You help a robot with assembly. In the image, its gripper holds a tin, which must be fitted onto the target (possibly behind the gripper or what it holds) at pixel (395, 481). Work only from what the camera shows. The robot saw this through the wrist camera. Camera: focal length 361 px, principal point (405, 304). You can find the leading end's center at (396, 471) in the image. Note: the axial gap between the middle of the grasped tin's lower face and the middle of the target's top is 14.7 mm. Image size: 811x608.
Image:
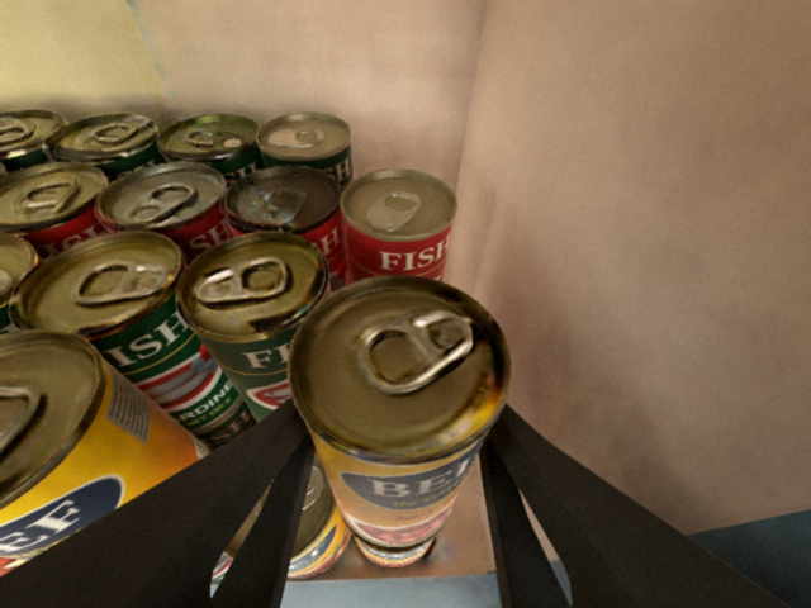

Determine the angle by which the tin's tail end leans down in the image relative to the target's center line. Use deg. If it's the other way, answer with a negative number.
-3
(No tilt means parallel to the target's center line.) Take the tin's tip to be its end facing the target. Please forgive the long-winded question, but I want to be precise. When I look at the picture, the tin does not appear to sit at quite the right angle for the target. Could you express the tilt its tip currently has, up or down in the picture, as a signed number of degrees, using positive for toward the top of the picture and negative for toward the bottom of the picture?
-3°
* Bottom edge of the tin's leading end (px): (395, 547)
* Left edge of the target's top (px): (335, 480)
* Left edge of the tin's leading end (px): (332, 471)
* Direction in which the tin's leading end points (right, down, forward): [-0.03, 0.68, 0.73]
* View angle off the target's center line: 14°
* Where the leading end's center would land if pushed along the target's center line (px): (396, 481)
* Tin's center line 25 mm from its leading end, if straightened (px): (397, 452)
